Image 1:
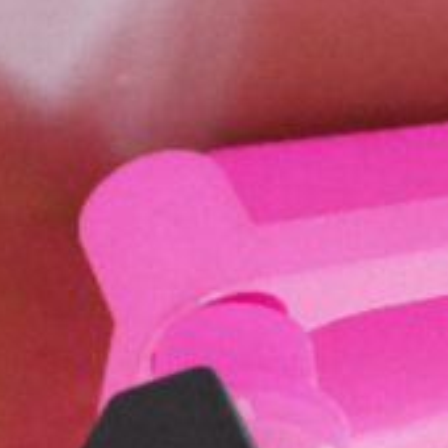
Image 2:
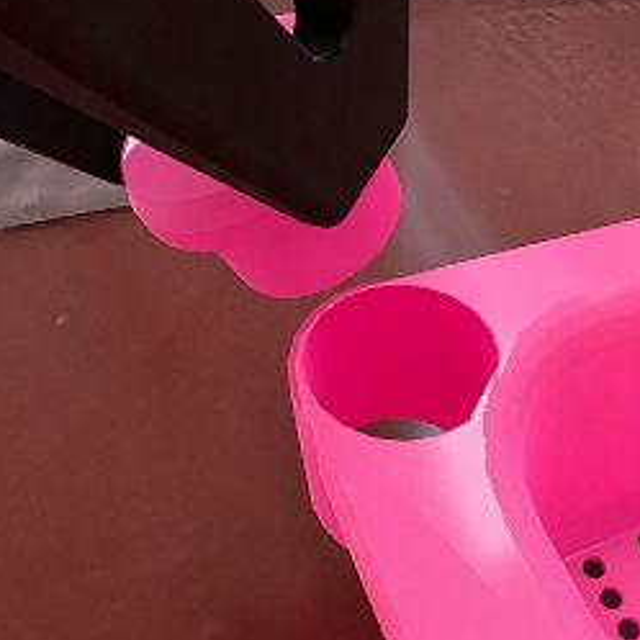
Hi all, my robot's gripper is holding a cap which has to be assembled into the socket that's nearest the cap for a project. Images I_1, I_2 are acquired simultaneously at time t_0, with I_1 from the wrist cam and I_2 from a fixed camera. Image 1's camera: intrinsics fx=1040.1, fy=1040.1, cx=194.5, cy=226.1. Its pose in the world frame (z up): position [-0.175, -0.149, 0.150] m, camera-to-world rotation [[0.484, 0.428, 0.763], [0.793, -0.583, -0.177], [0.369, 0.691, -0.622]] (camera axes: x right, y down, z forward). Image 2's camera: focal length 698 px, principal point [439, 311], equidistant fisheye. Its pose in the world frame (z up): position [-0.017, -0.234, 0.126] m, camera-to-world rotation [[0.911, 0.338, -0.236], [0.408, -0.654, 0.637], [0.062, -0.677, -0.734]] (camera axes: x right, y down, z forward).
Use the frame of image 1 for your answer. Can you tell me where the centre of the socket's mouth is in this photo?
[220, 343]
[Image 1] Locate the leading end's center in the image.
[234, 354]
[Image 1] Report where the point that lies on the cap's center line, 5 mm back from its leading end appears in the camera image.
[234, 383]
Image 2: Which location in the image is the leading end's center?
[313, 218]
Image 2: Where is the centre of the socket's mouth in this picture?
[401, 356]
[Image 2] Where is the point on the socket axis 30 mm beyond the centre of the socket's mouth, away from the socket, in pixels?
[409, 145]
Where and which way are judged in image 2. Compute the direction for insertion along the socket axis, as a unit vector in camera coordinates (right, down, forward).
[-0.06, 0.68, 0.73]
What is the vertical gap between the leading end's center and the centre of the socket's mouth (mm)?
12.2 mm
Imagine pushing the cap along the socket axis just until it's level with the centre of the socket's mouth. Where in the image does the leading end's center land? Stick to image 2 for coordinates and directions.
[319, 290]
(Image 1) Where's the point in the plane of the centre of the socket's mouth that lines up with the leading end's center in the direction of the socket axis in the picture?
[201, 291]
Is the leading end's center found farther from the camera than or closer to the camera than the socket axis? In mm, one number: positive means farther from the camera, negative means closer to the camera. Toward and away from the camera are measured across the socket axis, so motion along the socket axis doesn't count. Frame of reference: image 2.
11.4
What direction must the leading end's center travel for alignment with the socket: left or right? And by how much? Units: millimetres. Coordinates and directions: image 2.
Right, 10.0 mm
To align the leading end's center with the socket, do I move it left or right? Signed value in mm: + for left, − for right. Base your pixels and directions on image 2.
-10.0
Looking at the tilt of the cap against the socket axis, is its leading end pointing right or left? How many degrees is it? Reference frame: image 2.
Right, 21°
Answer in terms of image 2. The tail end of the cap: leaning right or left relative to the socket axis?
Left
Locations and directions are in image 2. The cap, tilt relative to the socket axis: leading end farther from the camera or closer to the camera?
Farther
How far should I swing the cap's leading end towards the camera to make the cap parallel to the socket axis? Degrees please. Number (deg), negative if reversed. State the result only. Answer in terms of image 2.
8
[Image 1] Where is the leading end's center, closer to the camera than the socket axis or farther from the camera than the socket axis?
Closer
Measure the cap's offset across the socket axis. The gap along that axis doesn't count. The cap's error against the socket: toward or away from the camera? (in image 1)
Toward
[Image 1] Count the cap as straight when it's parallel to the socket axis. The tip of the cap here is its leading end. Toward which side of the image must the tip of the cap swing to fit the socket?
Left
